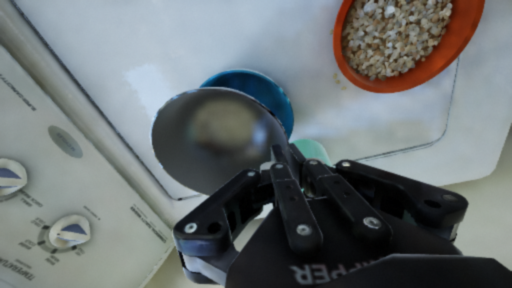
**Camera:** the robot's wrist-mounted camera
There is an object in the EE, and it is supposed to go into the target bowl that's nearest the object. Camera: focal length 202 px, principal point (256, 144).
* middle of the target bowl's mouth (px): (242, 122)
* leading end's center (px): (227, 126)
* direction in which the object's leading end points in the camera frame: [0.02, -0.55, 0.83]
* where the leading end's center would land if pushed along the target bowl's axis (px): (227, 124)
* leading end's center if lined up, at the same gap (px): (241, 124)

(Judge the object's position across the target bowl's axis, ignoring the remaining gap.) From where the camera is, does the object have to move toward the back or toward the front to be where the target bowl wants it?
front

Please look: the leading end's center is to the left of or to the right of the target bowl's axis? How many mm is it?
14 mm left

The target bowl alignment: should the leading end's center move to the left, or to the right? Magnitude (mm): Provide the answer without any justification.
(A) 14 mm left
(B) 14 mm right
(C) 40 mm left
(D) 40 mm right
B

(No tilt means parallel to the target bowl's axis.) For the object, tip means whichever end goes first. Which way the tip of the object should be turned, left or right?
It should be turned to the right.

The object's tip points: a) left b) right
a

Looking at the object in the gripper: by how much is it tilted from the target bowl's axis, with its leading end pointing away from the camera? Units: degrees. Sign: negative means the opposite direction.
0
